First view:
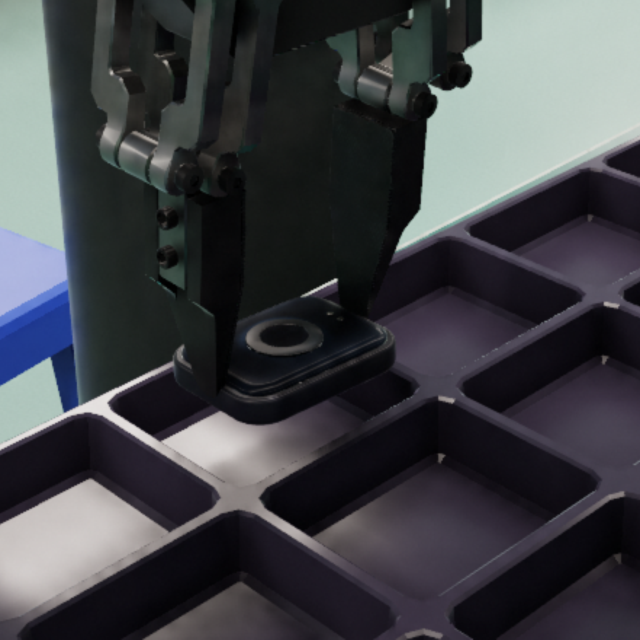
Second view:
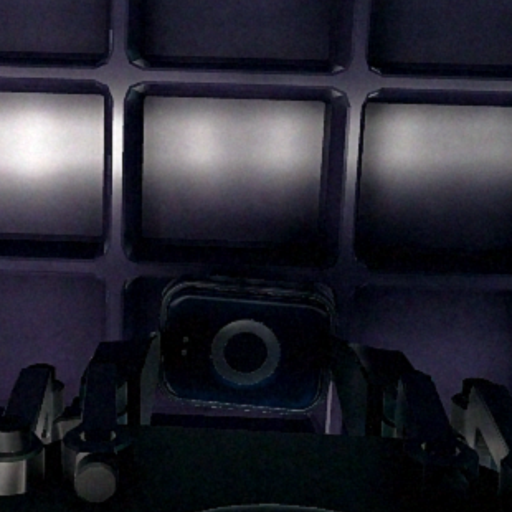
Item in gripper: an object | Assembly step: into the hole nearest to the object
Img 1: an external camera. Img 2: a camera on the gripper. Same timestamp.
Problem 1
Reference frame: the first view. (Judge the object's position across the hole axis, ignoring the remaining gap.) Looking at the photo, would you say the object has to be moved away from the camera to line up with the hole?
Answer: Yes
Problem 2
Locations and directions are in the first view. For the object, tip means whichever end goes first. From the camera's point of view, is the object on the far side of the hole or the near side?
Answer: The near side
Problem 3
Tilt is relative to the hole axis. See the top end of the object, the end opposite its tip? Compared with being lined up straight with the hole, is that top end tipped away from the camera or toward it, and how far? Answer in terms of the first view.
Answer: Away from the camera, 2 degrees.
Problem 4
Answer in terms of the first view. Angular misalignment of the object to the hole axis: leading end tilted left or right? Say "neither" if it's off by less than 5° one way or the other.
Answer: neither
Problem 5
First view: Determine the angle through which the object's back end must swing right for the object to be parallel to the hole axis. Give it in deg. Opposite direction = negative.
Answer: 1
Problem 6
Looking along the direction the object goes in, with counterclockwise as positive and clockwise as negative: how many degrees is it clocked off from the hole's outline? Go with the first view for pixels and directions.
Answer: -3°
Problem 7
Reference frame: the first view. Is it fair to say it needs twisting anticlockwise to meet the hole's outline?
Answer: Yes
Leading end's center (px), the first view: (285, 372)
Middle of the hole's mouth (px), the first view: (264, 394)
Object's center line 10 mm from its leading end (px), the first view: (284, 337)
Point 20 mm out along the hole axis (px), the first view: (262, 330)
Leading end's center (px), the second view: (244, 339)
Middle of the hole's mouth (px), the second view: (225, 363)
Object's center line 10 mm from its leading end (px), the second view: (245, 352)
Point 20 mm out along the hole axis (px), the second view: (227, 387)
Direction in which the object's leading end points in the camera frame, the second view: [0.05, -0.22, 0.97]
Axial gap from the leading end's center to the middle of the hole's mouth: 0.0150 m
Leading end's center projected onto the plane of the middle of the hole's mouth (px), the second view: (241, 323)
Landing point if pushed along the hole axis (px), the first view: (286, 421)
